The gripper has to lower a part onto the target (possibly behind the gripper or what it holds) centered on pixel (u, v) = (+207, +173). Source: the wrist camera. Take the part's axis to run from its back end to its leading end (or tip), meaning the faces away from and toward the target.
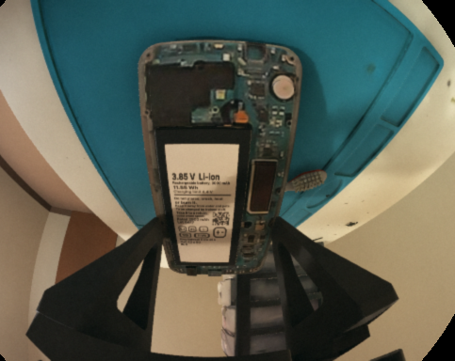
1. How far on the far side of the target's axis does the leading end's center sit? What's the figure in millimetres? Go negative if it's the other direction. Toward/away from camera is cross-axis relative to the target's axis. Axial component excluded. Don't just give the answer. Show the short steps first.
Leading end at [218, 193], target at [207, 173]
Gap along the axis ≈ 37.0 mm
Pushed straight on, it lands at [219, 141]
Its miss has a component of 31.6 px towards the camera
Scale that way ≈ 0.92 px/mm
Offset = 31.6 / 0.92 = 34.3 mm
Final answer: -34.3
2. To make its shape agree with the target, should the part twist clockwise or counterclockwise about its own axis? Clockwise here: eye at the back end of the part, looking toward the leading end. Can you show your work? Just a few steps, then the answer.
Across its leading end, its midline runs from [152, 192] to [282, 193]
Matched to the target, that would run from [151, 186] to [281, 198]
So it's rolled about 6° counterclockwise
Final answer: Clockwise
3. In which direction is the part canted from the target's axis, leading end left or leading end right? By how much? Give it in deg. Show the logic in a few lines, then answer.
Leading end at [218, 193]
10 mm back along its center line: [219, 205]
If it were straight, that would be at [218, 211]
The difference has a component of 0.4 px right
At about 2.1 px/mm, that's 0.4 / 2.1 = 0.2 mm
Its back end leans asin(0.2 / 10) = 1° that way, so its leading end points left
Final answer: 1° left
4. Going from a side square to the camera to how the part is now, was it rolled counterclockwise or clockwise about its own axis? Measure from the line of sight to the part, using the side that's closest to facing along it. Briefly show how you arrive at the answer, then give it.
Across its leading end, its midline runs from [152, 192] to [282, 193]
Square to the camera, that would run from [153, 196] to [283, 189]
So it's rolled about 4° clockwise
Final answer: Clockwise
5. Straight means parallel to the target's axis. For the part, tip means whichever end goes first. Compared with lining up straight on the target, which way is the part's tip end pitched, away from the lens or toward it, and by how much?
Away from the lens, 28°
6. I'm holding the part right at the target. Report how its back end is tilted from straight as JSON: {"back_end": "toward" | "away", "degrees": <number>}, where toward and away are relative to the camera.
{"back_end": "toward", "degrees": 28}
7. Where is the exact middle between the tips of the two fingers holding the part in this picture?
[217, 225]
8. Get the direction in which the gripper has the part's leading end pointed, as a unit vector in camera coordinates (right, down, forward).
[-0.01, -0.48, 0.87]
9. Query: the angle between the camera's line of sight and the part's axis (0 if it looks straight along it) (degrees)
33
